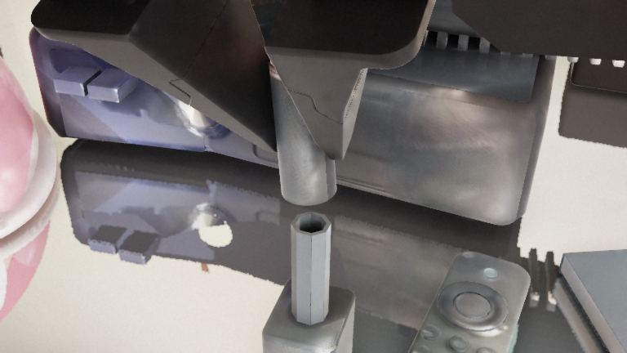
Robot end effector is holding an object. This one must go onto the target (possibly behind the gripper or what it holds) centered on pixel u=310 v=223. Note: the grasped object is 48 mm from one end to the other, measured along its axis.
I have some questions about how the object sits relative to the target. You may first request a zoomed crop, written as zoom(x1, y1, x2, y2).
zoom(210, 80, 420, 290)
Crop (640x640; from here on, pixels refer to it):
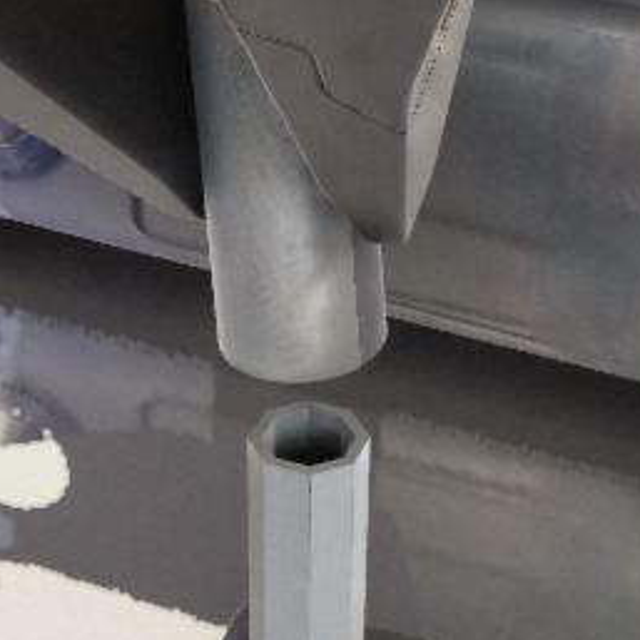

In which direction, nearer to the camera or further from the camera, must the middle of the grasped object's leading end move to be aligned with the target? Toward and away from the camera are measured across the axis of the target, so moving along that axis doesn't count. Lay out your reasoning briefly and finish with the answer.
Lower end at (302, 335), target at (308, 436)
Gap along the axis ≈ 14.3 mm
Pushed straight on, it lands at (301, 446)
Its miss has a component of 10.2 px nearer to the camera
Scale that way ≈ 5.81 px/mm
Offset = 10.2 / 5.81 = 1.8 mm
Answer: Further

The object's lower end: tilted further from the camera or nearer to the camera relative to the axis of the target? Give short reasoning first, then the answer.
Lower end at (302, 335)
20 mm back along its center line: (288, 161)
If it were straight, that would be at (304, 164)
The difference has a component of 3.5 px further from the camera
At about 5.23 px/mm, that's 3.5 / 5.23 = 0.7 mm
Its top leans asin(0.7 / 20) = 2° that way, so its lower end points nearer to the camera
Answer: Nearer

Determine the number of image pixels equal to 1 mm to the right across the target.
9.4

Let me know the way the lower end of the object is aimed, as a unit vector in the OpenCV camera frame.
[0.07, 0.85, 0.53]

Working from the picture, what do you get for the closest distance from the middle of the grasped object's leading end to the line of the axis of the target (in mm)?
1.9 mm
